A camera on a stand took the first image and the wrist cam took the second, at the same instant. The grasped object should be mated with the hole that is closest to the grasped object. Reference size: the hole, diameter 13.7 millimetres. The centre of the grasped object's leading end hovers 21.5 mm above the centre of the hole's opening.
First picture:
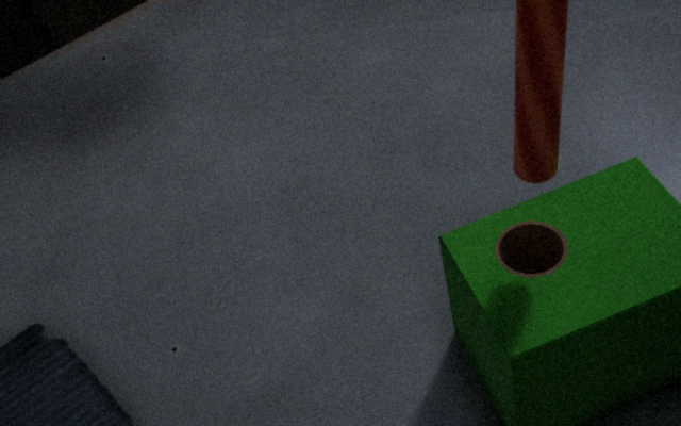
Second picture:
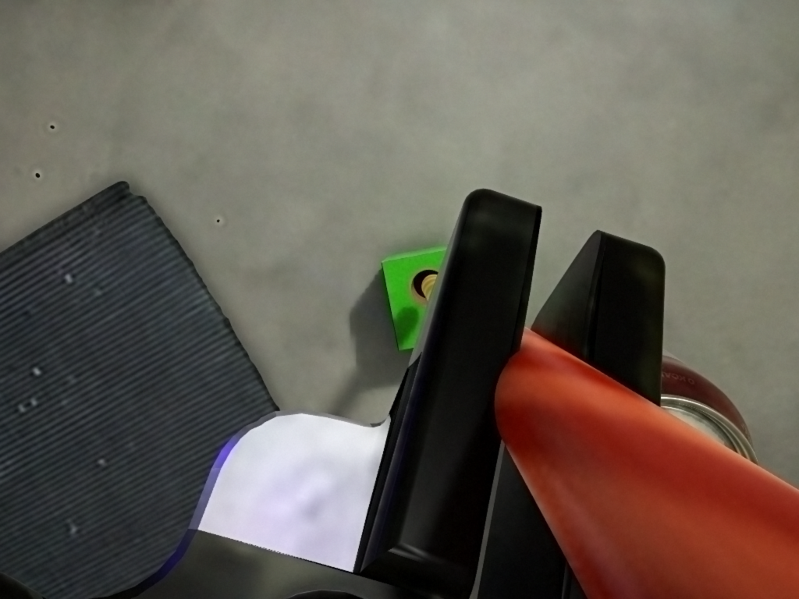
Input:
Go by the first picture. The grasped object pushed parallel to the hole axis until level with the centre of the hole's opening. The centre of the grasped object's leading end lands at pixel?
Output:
[536, 236]
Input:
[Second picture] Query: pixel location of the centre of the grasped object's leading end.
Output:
[433, 286]
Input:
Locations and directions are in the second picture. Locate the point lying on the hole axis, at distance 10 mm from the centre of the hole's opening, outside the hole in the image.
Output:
[428, 290]
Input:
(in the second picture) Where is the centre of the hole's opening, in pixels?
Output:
[428, 287]
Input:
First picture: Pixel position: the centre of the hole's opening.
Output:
[531, 248]
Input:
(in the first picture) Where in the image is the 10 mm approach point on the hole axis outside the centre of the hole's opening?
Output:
[530, 219]
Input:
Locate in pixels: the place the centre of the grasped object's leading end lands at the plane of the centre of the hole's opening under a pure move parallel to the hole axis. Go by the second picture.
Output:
[434, 280]
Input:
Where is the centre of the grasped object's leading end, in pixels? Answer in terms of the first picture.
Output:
[535, 169]
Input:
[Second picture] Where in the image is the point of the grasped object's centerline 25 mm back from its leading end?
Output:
[437, 290]
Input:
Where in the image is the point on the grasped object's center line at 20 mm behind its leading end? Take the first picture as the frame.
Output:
[538, 89]
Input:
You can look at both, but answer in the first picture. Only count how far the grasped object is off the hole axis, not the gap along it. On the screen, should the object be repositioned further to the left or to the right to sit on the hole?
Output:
It should be repositioned further to the left.
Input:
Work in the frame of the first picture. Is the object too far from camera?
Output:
Yes
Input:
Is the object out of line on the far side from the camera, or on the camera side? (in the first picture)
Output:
On the far side from the camera, 3 mm.
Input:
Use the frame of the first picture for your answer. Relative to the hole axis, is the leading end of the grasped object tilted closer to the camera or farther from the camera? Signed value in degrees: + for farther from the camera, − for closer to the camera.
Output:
-4
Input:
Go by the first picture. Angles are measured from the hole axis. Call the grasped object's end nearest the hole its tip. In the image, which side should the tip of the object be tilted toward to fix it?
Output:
Right
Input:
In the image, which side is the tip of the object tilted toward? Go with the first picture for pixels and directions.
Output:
Left
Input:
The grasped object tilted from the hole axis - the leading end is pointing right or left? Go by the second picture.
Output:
left
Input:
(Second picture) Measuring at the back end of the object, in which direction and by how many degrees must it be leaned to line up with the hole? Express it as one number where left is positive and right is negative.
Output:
+4°
